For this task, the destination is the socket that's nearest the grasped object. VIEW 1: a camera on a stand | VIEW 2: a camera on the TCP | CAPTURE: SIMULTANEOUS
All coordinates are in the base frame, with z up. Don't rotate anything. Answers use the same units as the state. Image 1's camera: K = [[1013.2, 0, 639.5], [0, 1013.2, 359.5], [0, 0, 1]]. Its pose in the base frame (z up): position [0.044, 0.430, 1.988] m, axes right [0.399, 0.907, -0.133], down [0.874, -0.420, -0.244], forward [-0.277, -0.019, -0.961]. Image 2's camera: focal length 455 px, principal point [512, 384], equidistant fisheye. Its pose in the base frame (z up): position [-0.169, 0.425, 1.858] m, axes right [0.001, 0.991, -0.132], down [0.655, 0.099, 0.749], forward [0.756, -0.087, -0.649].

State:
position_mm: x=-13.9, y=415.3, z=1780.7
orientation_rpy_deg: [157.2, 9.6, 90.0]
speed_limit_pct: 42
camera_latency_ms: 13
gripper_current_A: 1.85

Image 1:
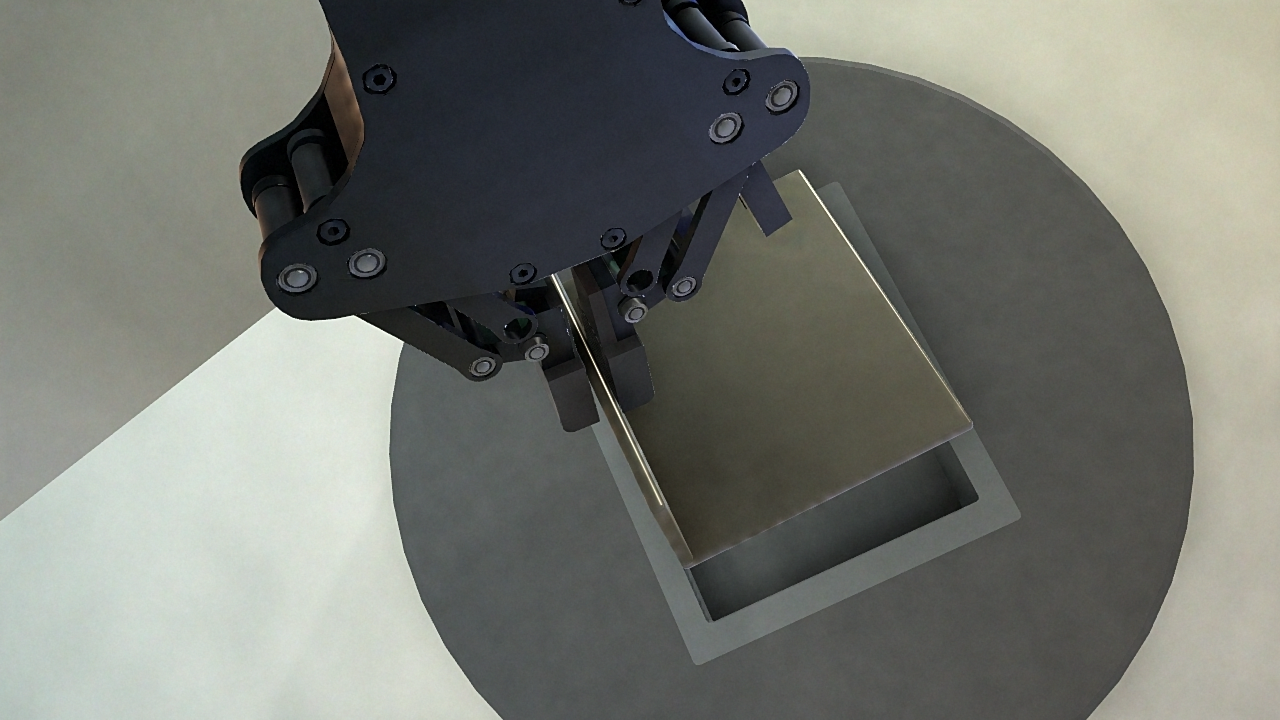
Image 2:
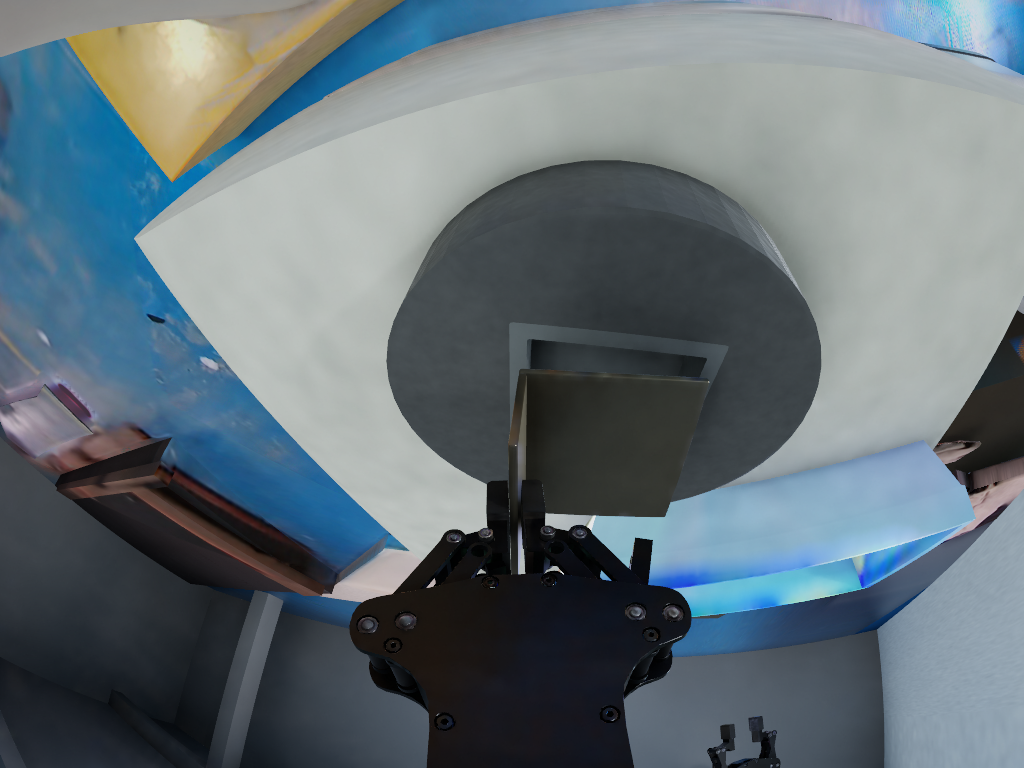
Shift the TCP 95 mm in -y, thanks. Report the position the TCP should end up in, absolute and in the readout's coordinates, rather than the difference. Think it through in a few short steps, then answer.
Now at x=-13.9, y=415.3, z=1780.7
Move by x=0.0, y=-95.0, z=0.0
x: -13.9 + 0.0 = -13.9
y: 415.3 - 95.0 = 320.3
z: 1780.7 + 0.0 = 1780.7
So: x=-13.9, y=320.3, z=1780.7
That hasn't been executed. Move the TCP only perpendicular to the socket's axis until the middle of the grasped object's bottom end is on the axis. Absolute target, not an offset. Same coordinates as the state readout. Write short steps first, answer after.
Now at x=-13.9, y=415.3, z=1780.7
Move by x=9.1, y=1.2, z=0.0
x: -13.9 + 9.1 = -4.8
y: 415.3 + 1.2 = 416.5
z: 1780.7 + 0.0 = 1780.7
So: x=-4.8, y=416.5, z=1780.7
